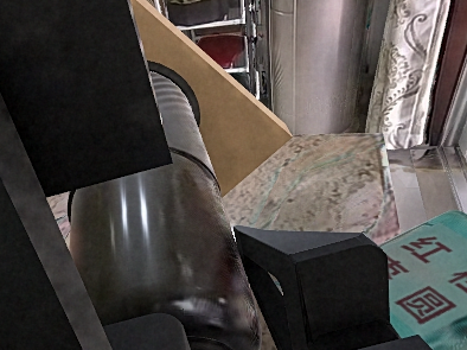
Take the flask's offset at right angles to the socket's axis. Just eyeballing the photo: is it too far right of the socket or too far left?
It's too far left.
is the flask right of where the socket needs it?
no
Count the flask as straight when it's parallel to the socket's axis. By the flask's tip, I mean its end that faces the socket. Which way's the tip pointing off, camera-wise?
Away from the camera.
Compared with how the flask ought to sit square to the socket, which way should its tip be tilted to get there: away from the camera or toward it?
Toward it
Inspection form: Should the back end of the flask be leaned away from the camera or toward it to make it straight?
The back end should be leaned 3.8° away from the camera.
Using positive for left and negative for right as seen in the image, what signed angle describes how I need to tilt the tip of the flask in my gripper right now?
-3.5°
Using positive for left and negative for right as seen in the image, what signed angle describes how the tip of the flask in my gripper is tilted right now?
3.5°
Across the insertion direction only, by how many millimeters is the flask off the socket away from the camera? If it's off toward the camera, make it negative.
-12.6 mm
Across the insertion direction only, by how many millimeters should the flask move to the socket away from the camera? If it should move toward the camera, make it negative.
+12.6 mm
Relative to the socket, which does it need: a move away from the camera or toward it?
away
